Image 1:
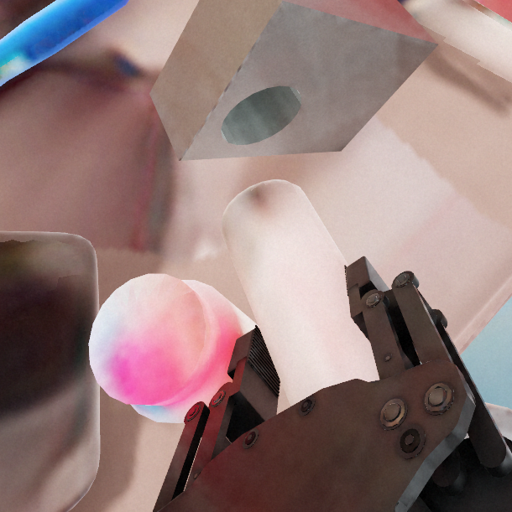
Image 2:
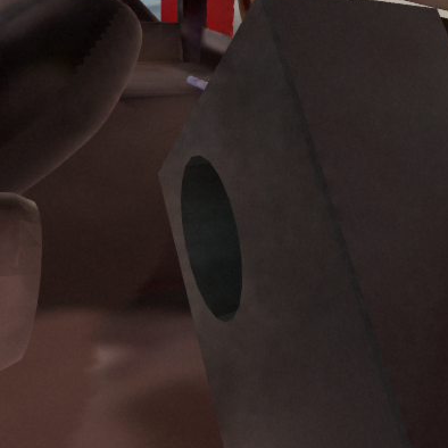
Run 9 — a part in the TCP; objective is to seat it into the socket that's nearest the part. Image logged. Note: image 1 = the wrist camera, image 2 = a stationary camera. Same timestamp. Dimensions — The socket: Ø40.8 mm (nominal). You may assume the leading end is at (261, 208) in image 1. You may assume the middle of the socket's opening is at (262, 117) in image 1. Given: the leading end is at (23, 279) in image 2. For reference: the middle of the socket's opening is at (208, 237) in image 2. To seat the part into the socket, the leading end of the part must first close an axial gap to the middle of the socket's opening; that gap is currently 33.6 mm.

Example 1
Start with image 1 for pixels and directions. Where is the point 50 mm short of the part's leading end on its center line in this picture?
(312, 309)

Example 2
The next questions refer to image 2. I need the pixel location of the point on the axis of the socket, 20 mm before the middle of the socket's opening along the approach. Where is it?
(110, 260)

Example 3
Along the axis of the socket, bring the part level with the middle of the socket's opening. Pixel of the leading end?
(181, 242)

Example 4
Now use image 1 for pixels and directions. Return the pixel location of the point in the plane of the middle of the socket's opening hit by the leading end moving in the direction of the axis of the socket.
(230, 149)

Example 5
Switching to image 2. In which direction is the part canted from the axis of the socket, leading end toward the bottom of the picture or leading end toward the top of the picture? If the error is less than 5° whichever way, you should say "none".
Down

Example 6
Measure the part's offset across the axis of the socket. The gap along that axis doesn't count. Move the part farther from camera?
No

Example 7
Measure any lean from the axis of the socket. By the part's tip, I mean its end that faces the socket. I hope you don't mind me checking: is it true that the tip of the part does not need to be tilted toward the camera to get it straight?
No

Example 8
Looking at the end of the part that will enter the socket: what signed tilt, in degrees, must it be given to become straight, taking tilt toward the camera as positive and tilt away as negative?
7°

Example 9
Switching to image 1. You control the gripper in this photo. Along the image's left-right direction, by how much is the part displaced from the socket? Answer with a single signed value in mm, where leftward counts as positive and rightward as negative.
+20.2 mm

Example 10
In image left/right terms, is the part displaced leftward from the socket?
Yes
